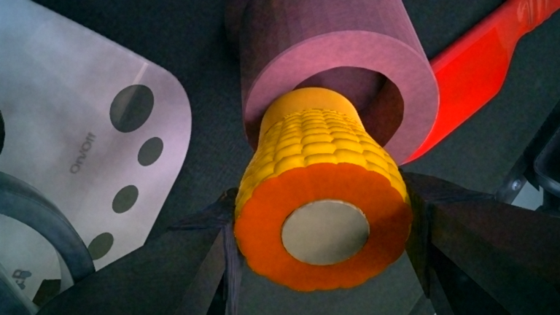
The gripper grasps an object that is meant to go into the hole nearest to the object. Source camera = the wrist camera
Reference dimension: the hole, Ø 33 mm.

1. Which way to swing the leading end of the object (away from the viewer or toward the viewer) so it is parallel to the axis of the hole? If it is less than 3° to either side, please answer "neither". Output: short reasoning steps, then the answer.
Leading end at (310, 129)
30 mm back along its center line: (320, 204)
If it were straight, that would be at (324, 213)
The difference has a component of 8.8 px toward the viewer
At about 3.02 px/mm, that's 8.8 / 3.02 = 2.9 mm
Its tail end leans asin(2.9 / 30) = 6° that way, so its leading end points away from the viewer
=> Toward
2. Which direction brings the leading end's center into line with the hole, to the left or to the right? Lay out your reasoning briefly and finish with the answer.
Leading end at (310, 129), hole at (341, 118)
Gap along the axis ≈ 2.3 mm
Pushed straight in, it lands at (309, 123)
Its miss has a component of 33.0 px to the left
Scale that way ≈ 3.8 px/mm
Offset = 33.0 / 3.8 = 8.7 mm
=> Right
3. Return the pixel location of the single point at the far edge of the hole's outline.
(349, 162)
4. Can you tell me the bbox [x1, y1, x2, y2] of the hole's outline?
[279, 66, 404, 163]
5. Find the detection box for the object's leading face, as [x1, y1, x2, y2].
[260, 85, 359, 168]
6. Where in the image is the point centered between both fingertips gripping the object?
(316, 192)
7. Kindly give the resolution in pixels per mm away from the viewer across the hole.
2.9
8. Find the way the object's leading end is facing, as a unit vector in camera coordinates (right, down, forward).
[-0.04, -0.60, 0.80]
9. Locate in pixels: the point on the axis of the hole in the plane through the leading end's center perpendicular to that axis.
(342, 123)
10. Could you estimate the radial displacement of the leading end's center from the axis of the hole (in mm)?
8.7
